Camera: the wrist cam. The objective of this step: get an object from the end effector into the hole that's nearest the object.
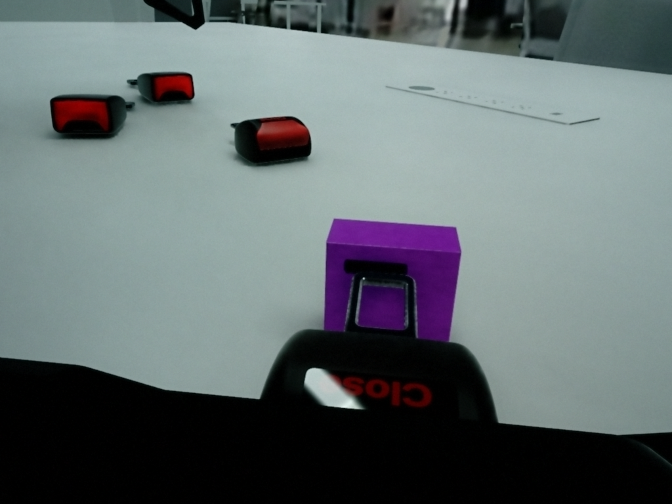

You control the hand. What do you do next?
Swing the object's tail end 6° nearer to the camera, pivoting on its leading end. Shift the object 3 mm to the left and 7 mm further from the camera. Then push it straight in.
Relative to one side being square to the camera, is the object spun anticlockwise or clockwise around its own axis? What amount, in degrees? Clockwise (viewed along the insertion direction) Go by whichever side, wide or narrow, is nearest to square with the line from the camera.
1° clockwise
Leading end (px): x=384, y=275
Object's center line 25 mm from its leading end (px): x=381, y=324
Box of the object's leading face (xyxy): [356, 270, 412, 281]
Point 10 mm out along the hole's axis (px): x=374, y=281
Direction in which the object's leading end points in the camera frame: [0.11, -0.51, 0.85]
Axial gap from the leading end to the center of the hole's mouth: 18 mm
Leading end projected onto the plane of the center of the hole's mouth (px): x=386, y=251
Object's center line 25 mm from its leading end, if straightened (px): x=381, y=316
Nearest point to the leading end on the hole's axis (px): x=372, y=293
